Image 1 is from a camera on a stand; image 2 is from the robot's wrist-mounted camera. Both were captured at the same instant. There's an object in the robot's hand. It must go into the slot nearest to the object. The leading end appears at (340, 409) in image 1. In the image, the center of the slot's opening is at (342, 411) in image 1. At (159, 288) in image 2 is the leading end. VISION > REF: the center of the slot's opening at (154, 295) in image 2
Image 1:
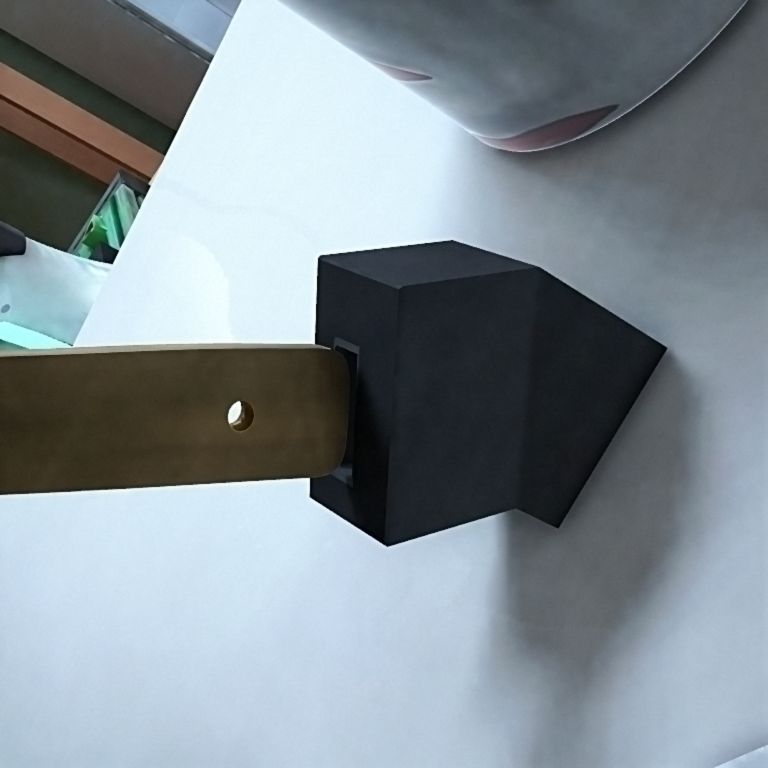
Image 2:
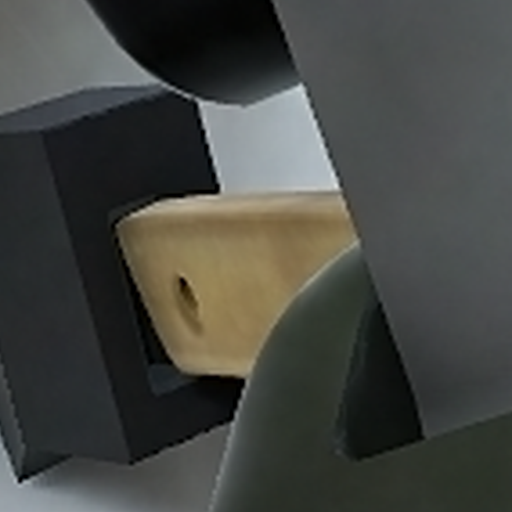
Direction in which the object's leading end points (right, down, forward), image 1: [0.88, -0.02, 0.48]
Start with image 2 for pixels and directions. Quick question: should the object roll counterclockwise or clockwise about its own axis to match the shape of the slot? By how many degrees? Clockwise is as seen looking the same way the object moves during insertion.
7 degrees clockwise
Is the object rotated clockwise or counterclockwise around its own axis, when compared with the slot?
Counterclockwise
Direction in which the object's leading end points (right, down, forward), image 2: [-0.52, 0.08, 0.85]
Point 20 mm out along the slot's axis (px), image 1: (254, 430)
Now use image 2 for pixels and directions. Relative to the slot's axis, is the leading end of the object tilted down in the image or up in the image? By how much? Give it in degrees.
1 degree down
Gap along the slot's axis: 1.0 mm
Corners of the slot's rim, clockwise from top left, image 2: (108, 221), (154, 205), (198, 368), (153, 386)
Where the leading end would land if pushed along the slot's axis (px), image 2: (156, 288)
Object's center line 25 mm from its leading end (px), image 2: (216, 289)
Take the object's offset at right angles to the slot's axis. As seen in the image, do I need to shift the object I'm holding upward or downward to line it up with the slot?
downward
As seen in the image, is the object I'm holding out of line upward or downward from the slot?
upward
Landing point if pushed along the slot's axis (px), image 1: (345, 408)
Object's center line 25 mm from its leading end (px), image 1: (218, 413)
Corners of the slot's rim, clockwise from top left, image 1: (334, 343), (357, 354), (351, 479), (329, 465)
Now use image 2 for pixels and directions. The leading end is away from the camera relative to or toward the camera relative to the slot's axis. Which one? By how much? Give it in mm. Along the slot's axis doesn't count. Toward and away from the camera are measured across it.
0.3 mm away
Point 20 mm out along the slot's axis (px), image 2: (223, 300)
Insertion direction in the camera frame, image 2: [-0.68, 0.04, 0.73]
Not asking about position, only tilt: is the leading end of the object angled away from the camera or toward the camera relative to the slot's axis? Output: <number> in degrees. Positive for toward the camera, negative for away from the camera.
-11
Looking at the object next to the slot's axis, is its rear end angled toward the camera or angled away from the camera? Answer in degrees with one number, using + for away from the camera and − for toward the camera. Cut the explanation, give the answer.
-11
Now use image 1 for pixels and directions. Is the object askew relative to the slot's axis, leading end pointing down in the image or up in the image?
Down
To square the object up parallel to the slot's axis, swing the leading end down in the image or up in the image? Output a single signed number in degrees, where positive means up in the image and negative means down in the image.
+9
